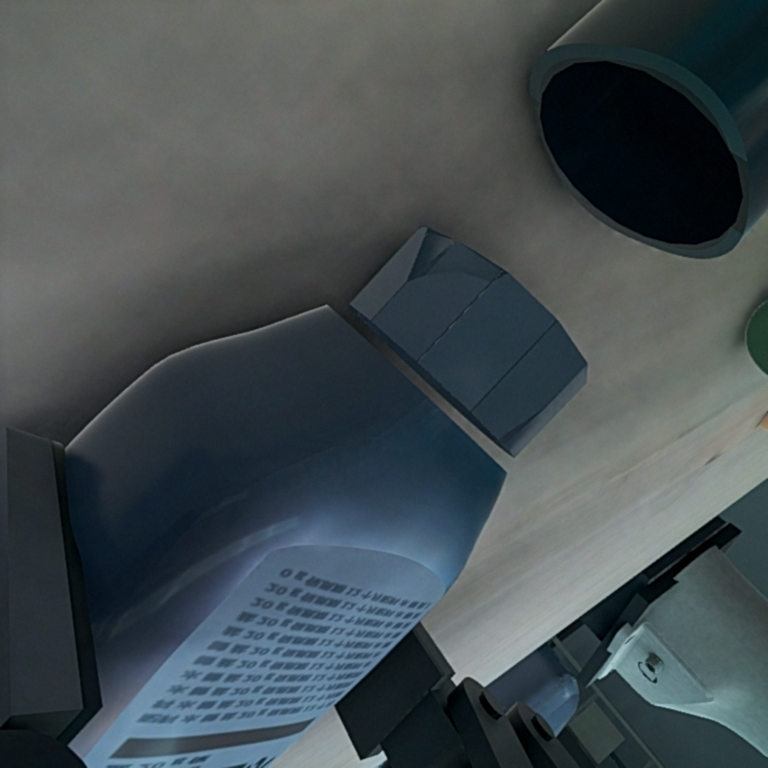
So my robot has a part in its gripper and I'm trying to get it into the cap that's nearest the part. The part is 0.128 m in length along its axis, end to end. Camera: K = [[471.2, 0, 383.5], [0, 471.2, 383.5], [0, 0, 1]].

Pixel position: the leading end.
(498, 307)
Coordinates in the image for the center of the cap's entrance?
(628, 164)
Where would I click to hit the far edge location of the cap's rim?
(591, 204)
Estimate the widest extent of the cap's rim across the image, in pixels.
233
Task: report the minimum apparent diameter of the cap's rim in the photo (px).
140
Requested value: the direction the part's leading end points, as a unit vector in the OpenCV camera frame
[0.68, -0.73, -0.03]
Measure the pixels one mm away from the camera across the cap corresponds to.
3.9
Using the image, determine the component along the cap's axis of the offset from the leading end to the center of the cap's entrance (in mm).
28.9
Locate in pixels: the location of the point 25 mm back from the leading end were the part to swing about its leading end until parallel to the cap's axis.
(391, 421)
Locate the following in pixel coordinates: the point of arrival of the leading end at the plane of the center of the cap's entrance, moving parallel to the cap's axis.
(629, 166)
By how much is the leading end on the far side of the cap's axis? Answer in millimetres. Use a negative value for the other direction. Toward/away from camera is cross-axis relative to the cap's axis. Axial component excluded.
0.3
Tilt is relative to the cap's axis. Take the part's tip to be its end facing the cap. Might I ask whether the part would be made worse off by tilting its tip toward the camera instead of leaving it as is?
No
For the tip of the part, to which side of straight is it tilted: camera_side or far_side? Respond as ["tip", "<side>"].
["tip", "far_side"]
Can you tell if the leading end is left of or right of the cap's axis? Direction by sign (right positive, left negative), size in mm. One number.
0.4
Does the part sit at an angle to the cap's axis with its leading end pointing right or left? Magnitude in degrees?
0°
